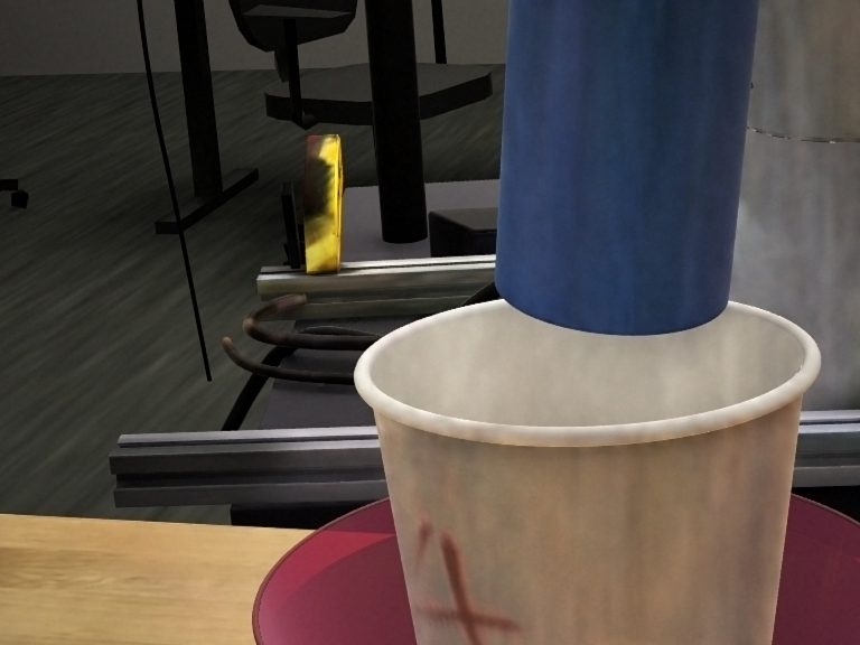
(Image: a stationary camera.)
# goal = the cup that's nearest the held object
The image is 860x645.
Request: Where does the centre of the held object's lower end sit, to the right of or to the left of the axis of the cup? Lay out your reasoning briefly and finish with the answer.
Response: Leading end at (611, 292), cup at (585, 352)
Gap along the axis ≈ 11.8 mm
Pushed straight in, it lands at (612, 357)
Its miss has a component of 27.4 px to the right
Scale that way ≈ 5.78 px/mm
Offset = 27.4 / 5.78 = 4.7 mm
Answer: right
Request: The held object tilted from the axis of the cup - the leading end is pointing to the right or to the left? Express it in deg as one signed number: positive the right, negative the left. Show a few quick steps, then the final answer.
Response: Leading end at (611, 292)
30 mm back along its center line: (627, 123)
If it were straight, that would be at (607, 119)
The difference has a component of 20.0 px to the right
At about 6.08 px/mm, that's 20.0 / 6.08 = 3.3 mm
Its top leans asin(3.3 / 30) = 6° that way, so its leading end points to the left
Answer: -6
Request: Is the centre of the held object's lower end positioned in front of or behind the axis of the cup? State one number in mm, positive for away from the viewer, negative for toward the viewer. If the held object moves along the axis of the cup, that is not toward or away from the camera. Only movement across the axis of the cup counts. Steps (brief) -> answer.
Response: Leading end at (611, 292), cup at (585, 352)
Gap along the axis ≈ 11.8 mm
Pushed straight in, it lands at (612, 357)
Its miss has a component of 5.8 px toward the viewer
Scale that way ≈ 1.82 px/mm
Offset = 5.8 / 1.82 = 3.2 mm
Answer: -3.2
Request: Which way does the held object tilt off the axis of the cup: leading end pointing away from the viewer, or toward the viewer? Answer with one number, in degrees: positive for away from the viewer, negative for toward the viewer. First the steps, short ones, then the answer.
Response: If it were straight, the held object would be seen about 74° from end-on
It's seen about 69° from end-on
Its top leans 74 - 69 = 5° toward the viewer, so its leading end points away from the viewer
Answer: 5
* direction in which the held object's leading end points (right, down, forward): [-0.05, 0.92, 0.38]
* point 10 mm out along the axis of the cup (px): (583, 297)
